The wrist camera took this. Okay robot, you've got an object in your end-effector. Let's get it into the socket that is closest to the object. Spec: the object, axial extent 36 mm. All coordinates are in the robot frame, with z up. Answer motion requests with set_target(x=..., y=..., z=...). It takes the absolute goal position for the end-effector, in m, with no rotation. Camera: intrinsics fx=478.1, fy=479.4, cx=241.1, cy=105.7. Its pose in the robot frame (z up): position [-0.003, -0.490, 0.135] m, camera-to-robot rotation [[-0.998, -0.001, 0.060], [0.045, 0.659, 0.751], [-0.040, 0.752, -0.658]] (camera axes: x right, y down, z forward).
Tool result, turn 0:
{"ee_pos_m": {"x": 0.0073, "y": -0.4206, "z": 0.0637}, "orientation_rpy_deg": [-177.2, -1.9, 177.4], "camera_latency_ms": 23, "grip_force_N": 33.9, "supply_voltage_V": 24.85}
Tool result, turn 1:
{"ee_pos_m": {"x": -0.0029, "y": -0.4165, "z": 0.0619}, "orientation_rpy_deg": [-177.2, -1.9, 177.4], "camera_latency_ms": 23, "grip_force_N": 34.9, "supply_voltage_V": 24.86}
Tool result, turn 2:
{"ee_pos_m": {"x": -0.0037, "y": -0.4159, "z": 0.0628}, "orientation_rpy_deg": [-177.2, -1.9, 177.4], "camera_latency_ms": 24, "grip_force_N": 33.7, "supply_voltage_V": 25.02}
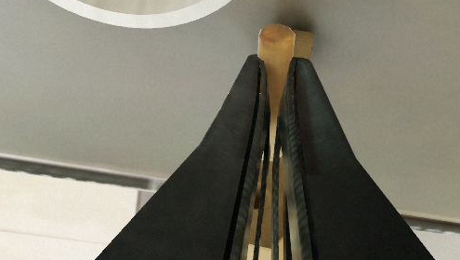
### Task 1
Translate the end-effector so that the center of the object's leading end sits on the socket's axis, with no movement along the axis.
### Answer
set_target(x=0.0000, y=-0.4161, z=0.0653)
